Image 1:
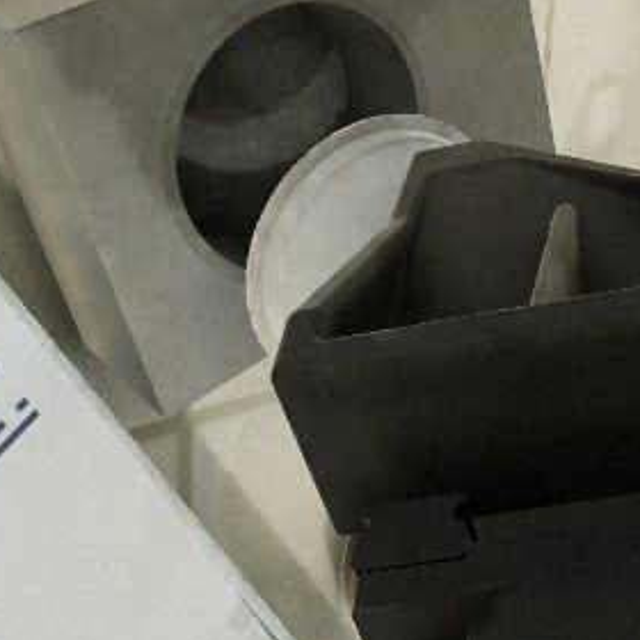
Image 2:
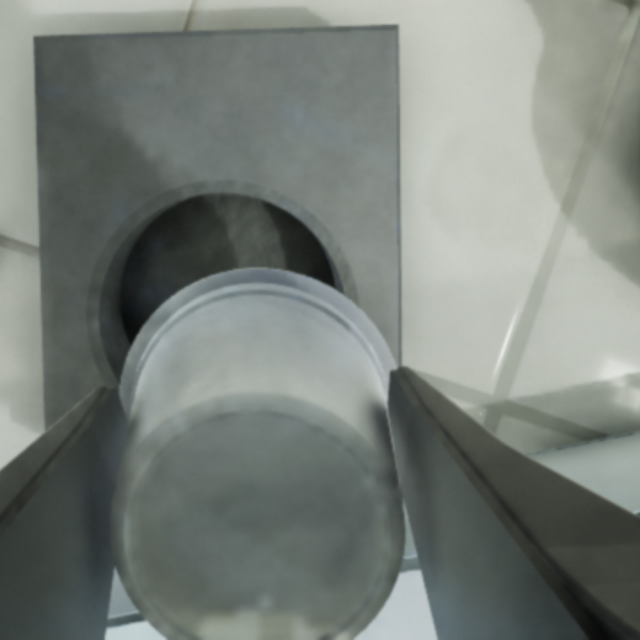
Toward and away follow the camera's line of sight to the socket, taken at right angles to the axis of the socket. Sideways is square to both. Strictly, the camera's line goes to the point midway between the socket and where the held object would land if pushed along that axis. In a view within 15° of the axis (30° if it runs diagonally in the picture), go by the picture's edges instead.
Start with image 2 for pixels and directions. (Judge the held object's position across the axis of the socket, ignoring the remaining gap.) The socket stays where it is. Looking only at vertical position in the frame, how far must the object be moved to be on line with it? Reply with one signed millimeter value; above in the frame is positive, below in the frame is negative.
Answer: +10.3 mm
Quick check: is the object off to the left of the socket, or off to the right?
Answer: It's off to the right.
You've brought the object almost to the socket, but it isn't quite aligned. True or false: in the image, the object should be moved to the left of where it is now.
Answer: True
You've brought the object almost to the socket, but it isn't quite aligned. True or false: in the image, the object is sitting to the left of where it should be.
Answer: False
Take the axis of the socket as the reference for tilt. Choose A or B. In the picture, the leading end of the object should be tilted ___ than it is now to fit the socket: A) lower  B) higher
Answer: A
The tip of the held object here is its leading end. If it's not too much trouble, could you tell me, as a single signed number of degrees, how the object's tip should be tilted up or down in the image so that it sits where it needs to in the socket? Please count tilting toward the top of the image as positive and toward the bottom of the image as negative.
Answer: -6°
